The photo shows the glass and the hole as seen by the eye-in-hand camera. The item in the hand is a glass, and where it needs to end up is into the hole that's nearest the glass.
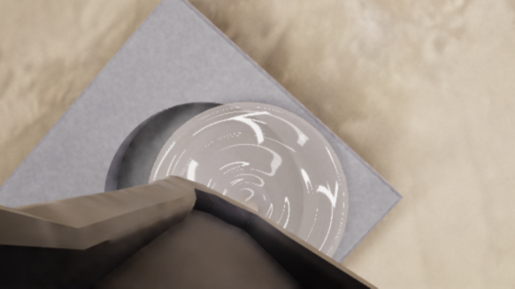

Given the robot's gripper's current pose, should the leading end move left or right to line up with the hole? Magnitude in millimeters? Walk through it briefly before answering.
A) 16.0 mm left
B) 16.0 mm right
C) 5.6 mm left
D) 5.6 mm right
Leading end at [247, 201], hole at [203, 202]
Gap along the axis ≈ 3.0 mm
Pushed straight in, it lands at [247, 199]
Its miss has a component of 44.7 px right
Scale that way ≈ 2.8 px/mm
Offset = 44.7 / 2.8 = 16.0 mm
Final answer: A
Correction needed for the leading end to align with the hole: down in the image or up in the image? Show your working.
Leading end at [247, 201], hole at [203, 202]
Gap along the axis ≈ 3.0 mm
Pushed straight in, it lands at [247, 199]
Its miss has a component of 2.8 px up in the image
Scale that way ≈ 2.76 px/mm
Offset = 2.8 / 2.76 = 1.0 mm
Final answer: Down
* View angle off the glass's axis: 12°
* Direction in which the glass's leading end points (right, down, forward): [0.06, -0.09, 0.99]
